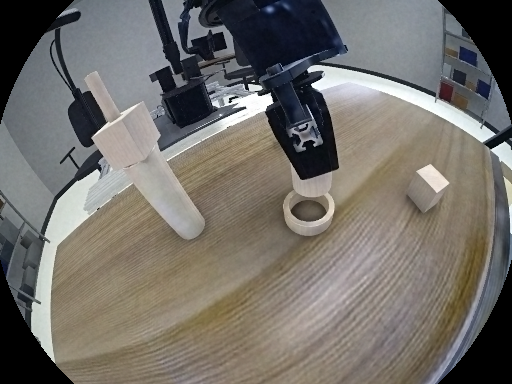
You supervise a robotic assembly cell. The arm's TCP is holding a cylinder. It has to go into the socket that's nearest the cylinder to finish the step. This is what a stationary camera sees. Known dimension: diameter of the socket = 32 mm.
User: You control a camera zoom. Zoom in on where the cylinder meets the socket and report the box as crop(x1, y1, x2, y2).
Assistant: crop(280, 140, 380, 240)
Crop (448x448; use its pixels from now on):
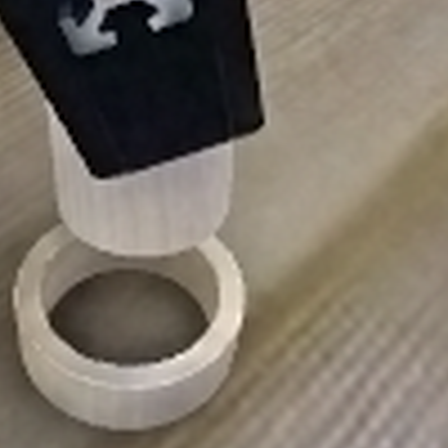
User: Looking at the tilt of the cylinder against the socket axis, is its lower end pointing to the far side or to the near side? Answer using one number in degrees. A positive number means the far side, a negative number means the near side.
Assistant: -7
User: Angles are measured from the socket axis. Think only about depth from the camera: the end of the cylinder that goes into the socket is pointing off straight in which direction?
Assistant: Toward the camera
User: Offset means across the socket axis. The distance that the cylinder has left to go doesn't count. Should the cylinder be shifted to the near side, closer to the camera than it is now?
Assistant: Yes
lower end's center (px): x=143, y=198
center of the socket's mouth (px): x=129, y=287
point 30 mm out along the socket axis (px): x=132, y=164
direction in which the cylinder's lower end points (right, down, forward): [0.20, 0.75, 0.63]
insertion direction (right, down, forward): [0.20, 0.67, 0.72]
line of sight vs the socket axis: 38 degrees
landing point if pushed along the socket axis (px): x=141, y=261
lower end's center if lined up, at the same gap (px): x=131, y=224
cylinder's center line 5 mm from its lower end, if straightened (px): x=144, y=177
